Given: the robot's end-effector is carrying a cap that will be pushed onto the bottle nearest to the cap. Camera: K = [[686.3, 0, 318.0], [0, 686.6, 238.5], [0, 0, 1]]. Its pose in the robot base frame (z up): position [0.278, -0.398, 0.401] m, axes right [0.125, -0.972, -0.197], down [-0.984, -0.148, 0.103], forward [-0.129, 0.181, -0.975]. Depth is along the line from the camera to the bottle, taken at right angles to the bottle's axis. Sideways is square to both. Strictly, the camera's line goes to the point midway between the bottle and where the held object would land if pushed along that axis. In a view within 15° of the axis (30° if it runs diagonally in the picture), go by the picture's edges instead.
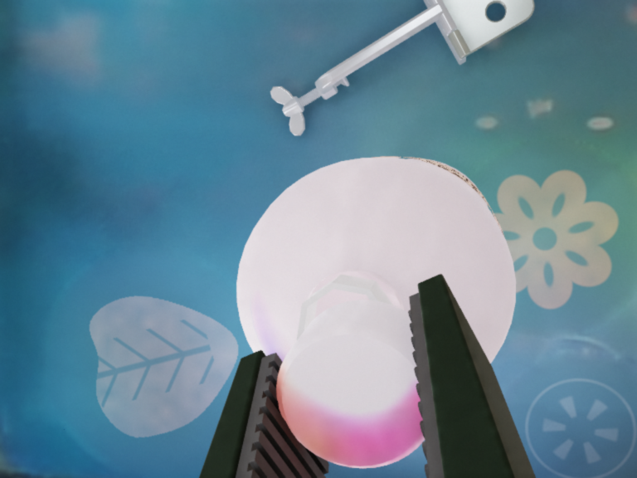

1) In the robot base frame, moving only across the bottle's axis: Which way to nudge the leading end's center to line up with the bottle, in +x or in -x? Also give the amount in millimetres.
0 mm

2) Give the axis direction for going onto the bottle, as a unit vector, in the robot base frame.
[0.00, 0.00, -1.00]

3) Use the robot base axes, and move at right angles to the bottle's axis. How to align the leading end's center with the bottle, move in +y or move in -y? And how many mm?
9 mm +y

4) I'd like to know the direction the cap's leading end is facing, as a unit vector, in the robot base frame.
[0.07, -0.01, -1.00]

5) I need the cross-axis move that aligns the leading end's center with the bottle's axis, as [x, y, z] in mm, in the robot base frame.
[-0.4, 8.5, 0.0]

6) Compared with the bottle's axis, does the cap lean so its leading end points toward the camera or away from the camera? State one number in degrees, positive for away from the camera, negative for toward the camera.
-4.1

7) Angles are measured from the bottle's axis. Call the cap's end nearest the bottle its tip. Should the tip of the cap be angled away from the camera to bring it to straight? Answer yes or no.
yes

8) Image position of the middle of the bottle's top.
(343, 330)

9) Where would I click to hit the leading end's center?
(366, 366)

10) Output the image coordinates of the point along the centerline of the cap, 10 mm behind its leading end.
(358, 387)

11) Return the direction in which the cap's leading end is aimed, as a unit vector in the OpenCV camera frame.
[0.21, -0.18, 0.96]

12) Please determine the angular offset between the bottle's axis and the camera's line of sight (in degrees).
16.4

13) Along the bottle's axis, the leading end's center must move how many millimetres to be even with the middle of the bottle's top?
25 mm

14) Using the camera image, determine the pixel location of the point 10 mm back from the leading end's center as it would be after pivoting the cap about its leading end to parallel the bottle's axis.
(359, 383)

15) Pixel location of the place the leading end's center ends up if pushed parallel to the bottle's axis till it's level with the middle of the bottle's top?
(381, 335)
